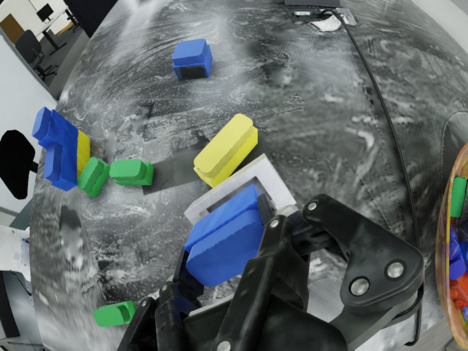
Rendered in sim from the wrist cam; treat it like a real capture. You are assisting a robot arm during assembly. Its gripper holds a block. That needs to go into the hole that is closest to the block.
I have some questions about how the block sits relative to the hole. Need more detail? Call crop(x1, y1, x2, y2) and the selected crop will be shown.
crop(150, 130, 320, 300)
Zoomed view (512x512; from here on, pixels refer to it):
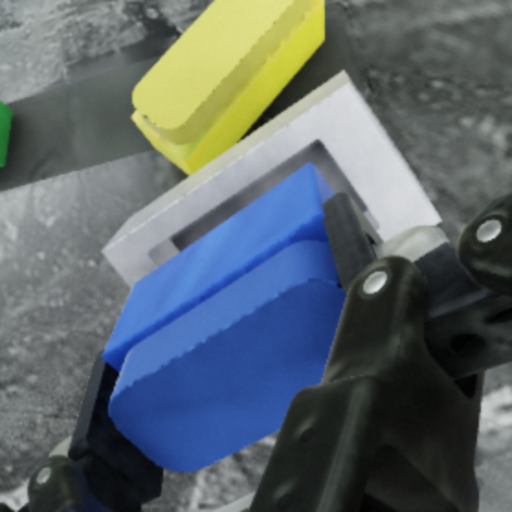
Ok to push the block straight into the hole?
No. Tilt the block's rear end 4° left, pivoting on its leading end. Shift the block 1 mm right and 2 mm towards the camera. Then guide it straight in.
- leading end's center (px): (251,268)
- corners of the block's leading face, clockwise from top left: (131,284), (311,160), (376,247), (199,359)
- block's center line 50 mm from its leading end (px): (243,372)
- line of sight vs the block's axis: 26°
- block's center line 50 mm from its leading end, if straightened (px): (227,367)
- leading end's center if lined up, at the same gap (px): (255,264)
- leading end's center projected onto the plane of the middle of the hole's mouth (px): (257,245)
